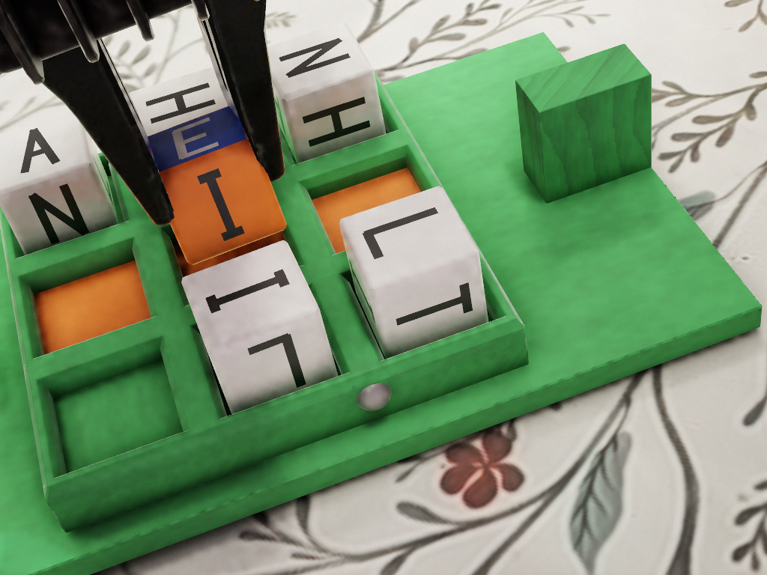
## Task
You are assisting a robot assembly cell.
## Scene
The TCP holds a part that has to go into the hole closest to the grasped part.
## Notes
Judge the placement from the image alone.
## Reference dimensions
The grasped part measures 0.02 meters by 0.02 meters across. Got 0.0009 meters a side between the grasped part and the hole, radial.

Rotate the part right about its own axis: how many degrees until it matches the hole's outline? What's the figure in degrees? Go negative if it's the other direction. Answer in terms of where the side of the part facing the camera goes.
1
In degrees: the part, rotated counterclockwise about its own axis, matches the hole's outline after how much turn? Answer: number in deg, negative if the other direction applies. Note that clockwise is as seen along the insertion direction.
1
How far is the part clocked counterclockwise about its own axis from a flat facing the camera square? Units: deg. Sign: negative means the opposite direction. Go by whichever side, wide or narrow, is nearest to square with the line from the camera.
-2
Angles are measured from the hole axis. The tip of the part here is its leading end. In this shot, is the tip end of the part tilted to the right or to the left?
It's tilted to the right.
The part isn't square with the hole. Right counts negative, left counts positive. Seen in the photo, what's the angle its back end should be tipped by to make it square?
-3°
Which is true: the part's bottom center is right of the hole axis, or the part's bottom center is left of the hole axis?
Right
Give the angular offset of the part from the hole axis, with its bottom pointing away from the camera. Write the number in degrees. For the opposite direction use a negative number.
-14
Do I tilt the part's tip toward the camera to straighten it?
No.
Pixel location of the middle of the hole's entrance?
(230, 245)
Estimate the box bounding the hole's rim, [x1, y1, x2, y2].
[161, 190, 302, 304]
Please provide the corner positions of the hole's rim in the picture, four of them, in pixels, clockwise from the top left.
(161, 228), (271, 190), (302, 263), (185, 304)
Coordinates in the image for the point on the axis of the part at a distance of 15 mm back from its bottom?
(205, 160)
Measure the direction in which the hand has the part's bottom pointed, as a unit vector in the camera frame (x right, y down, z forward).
[0.28, 0.80, 0.53]
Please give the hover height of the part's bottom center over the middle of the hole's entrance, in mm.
4.3
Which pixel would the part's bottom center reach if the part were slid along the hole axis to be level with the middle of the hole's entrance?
(237, 242)
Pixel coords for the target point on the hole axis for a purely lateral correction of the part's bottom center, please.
(224, 230)
